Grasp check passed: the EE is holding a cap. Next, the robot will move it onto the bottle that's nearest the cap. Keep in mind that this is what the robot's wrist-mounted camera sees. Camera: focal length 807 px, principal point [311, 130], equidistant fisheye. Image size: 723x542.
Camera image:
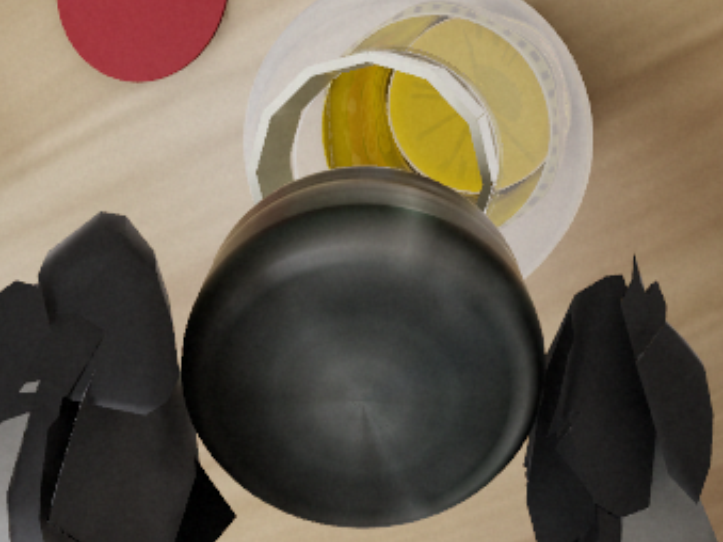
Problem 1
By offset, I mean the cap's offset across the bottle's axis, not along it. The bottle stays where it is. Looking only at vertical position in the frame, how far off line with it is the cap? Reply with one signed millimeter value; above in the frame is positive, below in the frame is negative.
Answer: -16.4 mm
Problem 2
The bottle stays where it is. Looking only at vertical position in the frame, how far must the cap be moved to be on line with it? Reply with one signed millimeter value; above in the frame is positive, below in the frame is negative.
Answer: +16.4 mm
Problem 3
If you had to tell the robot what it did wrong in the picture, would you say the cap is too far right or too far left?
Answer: I'd say it's too far right.
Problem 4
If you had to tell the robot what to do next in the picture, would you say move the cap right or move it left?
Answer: I'd say move it left.
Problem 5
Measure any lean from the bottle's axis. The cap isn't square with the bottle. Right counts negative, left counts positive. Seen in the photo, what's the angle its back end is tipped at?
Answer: -12°
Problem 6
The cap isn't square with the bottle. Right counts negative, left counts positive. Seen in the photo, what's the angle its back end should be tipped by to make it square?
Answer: 12°
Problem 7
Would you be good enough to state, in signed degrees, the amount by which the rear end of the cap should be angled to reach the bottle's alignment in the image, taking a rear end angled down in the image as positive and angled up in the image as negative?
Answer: -8°
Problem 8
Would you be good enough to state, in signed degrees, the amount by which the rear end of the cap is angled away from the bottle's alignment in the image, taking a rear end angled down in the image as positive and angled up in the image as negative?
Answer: +8°
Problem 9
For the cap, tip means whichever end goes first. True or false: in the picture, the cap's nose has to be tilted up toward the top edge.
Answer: False
